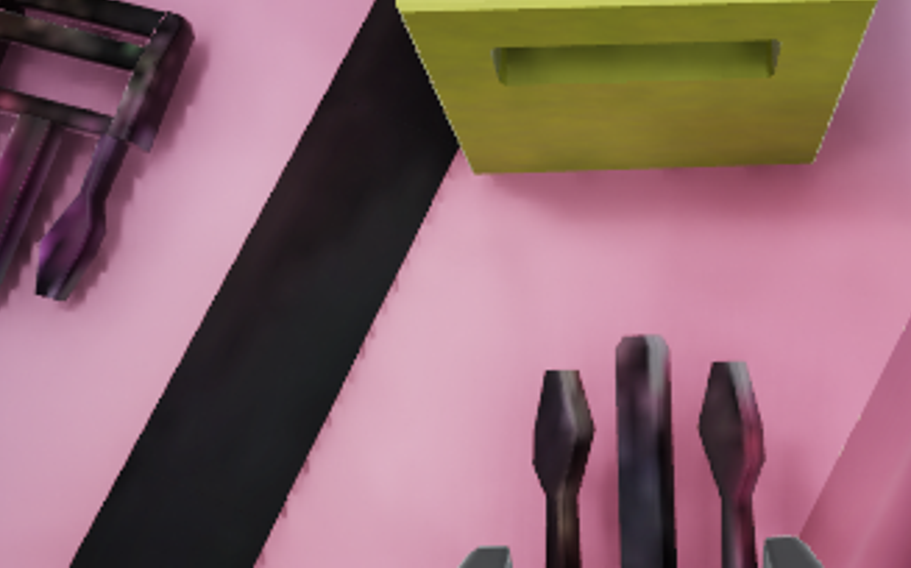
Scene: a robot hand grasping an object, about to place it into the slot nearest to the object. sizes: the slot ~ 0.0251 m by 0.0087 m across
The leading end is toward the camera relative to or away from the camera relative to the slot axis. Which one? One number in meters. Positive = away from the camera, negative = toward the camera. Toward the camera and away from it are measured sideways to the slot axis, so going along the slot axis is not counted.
0.008

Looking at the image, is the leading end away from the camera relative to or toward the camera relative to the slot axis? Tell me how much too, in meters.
Away, 0.008 m

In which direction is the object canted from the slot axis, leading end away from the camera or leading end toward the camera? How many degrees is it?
Toward, 7°

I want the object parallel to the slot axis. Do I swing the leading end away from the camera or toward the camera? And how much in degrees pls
Away, 7°

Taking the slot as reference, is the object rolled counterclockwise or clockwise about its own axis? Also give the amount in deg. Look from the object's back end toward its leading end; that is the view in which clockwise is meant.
Counterclockwise, 27°

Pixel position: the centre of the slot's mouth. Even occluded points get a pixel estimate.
(637, 63)

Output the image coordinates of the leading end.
(641, 335)

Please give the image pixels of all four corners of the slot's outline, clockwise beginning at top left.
(488, 47), (782, 39), (773, 77), (500, 85)

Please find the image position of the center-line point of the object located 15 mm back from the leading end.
(647, 513)

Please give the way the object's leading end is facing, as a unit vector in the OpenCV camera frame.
[-0.04, -0.98, 0.22]

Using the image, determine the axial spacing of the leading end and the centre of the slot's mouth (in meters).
0.023 m

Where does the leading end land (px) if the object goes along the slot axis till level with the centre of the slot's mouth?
(634, 95)
